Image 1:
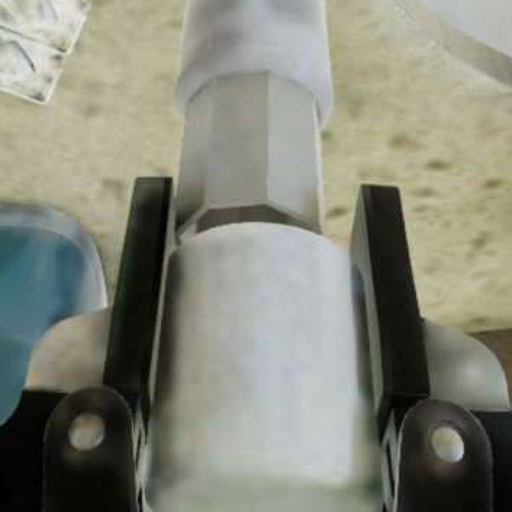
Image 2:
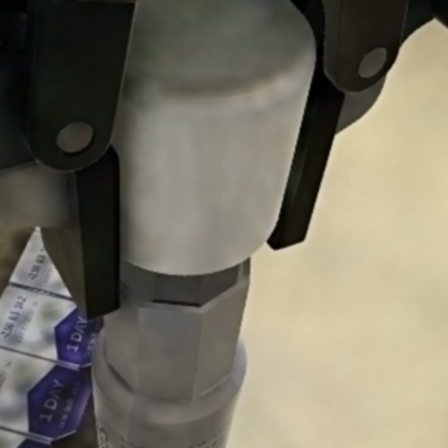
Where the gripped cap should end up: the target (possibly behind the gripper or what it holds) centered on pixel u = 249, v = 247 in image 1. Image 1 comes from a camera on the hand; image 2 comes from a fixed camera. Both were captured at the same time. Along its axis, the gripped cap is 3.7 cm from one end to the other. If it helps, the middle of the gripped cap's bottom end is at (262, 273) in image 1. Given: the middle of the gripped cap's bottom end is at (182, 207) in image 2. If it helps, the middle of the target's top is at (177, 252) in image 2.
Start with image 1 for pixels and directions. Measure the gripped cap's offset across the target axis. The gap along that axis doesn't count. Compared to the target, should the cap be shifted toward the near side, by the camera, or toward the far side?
Toward the far side, 3.6 mm.

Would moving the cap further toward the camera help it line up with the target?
No

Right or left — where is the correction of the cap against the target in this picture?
Left

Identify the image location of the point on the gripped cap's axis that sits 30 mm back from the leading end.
(258, 462)

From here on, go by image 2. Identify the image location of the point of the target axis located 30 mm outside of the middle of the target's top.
(186, 125)

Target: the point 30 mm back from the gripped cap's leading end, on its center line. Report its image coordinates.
(192, 67)

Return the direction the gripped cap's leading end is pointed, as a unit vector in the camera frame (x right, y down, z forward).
[-0.09, 0.52, 0.85]

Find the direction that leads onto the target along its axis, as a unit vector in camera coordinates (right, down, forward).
[-0.09, 0.54, 0.84]

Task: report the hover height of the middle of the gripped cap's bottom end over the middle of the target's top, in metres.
0.0075 m

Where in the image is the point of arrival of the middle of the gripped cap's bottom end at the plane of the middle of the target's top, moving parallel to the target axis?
(180, 235)

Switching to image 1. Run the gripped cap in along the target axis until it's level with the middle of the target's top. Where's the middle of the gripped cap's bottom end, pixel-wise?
(263, 236)
